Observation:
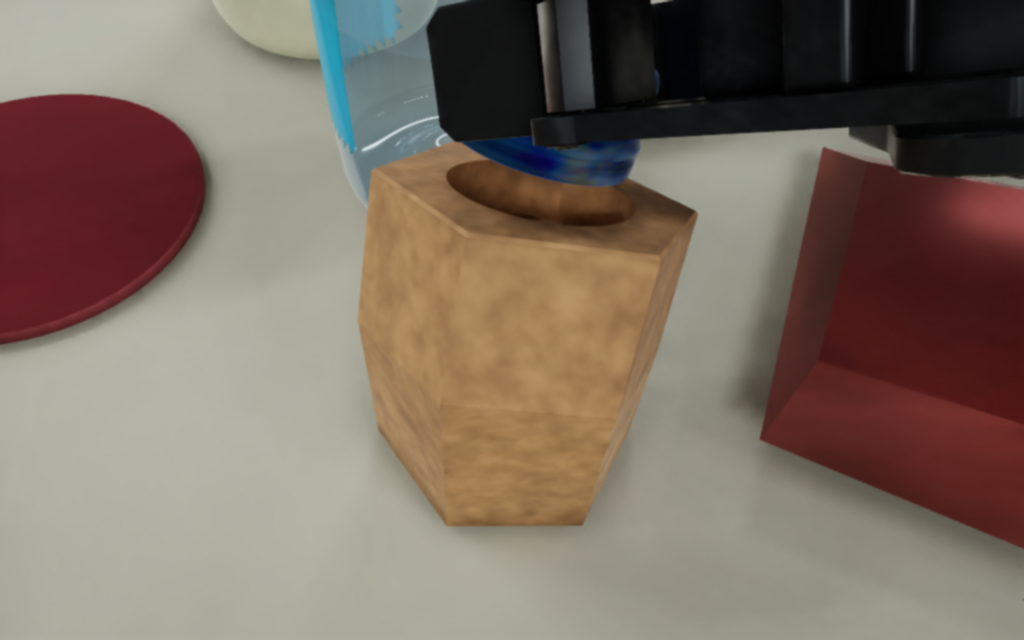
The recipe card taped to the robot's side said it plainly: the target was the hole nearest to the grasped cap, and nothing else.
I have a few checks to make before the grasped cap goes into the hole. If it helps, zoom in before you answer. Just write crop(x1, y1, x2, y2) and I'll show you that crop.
crop(350, 0, 740, 390)
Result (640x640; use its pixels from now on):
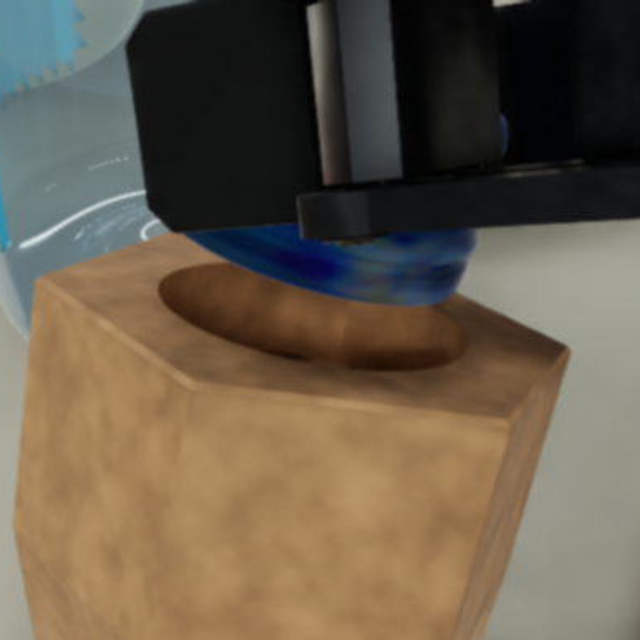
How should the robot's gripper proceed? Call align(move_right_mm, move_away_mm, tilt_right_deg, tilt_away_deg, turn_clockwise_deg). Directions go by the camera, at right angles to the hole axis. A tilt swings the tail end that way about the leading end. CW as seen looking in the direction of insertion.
align(1.8, -0.5, -6, 2, 0)
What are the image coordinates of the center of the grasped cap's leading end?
(310, 241)
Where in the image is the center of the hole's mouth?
(314, 311)
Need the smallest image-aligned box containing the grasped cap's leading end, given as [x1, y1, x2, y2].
[158, 184, 457, 308]
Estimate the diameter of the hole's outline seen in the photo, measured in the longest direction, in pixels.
316 px
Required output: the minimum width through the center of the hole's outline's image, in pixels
92 px
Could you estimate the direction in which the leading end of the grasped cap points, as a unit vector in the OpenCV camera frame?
[-0.26, 0.84, 0.48]
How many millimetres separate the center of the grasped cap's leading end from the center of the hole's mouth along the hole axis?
6.9 mm
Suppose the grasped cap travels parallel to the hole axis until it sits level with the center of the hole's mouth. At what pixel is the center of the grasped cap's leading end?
(297, 307)
